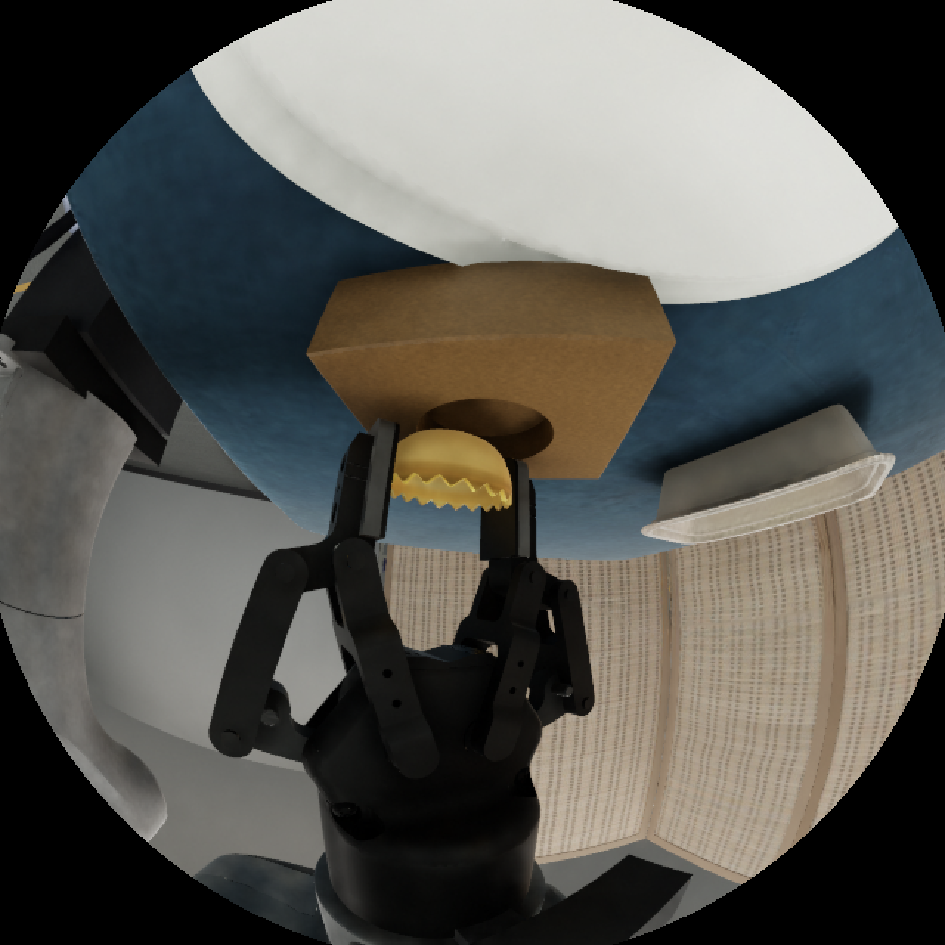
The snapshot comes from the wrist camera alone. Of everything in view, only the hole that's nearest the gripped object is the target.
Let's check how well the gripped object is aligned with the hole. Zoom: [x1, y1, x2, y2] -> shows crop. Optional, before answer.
[260, 230, 580, 550]
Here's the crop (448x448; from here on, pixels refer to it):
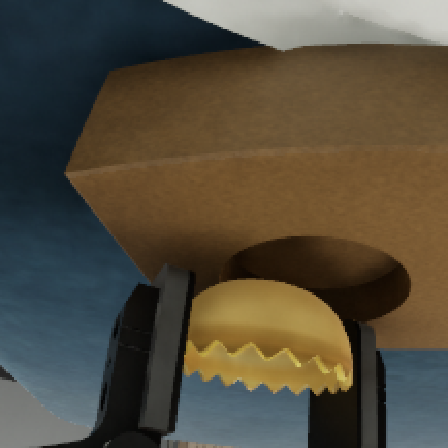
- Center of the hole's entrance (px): (315, 289)

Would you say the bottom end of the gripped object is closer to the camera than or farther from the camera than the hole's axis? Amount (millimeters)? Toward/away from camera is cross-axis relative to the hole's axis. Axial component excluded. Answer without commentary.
Farther, 1 mm

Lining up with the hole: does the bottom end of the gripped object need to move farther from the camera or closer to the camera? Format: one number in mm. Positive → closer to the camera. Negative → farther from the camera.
1
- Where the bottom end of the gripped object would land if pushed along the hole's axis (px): (268, 289)
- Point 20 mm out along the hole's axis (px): (312, 363)
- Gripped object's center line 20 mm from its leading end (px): (257, 372)
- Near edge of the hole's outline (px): (323, 236)
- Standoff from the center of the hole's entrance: 2 mm
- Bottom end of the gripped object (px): (268, 296)

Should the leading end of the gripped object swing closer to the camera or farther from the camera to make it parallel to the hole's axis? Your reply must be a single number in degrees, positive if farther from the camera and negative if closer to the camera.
6

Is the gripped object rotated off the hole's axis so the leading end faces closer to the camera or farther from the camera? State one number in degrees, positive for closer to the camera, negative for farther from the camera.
6
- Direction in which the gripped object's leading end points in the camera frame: [0.11, -0.96, 0.26]
